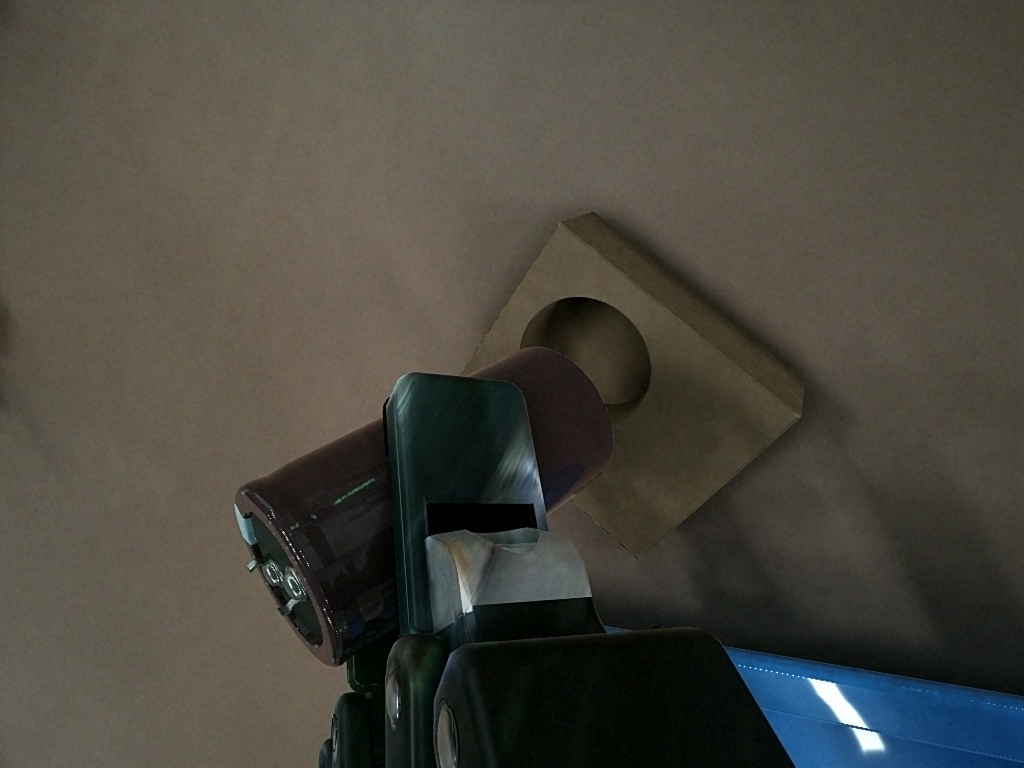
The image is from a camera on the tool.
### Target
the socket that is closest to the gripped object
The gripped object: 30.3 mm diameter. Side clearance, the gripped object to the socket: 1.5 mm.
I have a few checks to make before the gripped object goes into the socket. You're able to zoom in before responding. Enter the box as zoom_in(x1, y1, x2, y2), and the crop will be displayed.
zoom_in(160, 148, 780, 768)
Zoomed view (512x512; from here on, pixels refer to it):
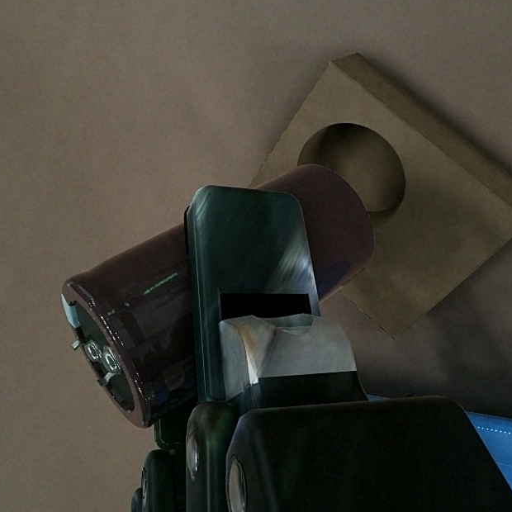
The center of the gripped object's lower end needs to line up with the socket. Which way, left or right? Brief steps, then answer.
Leading end at [328, 220], socket at [348, 179]
Gap along the axis ≈ 26.4 mm
Pushed straight in, it lands at [361, 186]
Its miss has a component of 13.5 px right
Scale that way ≈ 3.32 px/mm
Offset = 13.5 / 3.32 = 4.1 mm
So: left
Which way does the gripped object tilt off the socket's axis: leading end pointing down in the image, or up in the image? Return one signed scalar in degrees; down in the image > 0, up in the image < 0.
-8
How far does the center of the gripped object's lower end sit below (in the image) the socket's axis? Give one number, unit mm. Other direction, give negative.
1.5
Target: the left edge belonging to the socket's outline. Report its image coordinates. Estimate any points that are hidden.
[296, 171]
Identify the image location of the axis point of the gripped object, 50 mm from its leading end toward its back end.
[150, 326]
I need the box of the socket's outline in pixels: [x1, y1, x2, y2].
[296, 123, 404, 231]
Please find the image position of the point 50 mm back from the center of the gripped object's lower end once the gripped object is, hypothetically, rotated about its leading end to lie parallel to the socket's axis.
[217, 332]
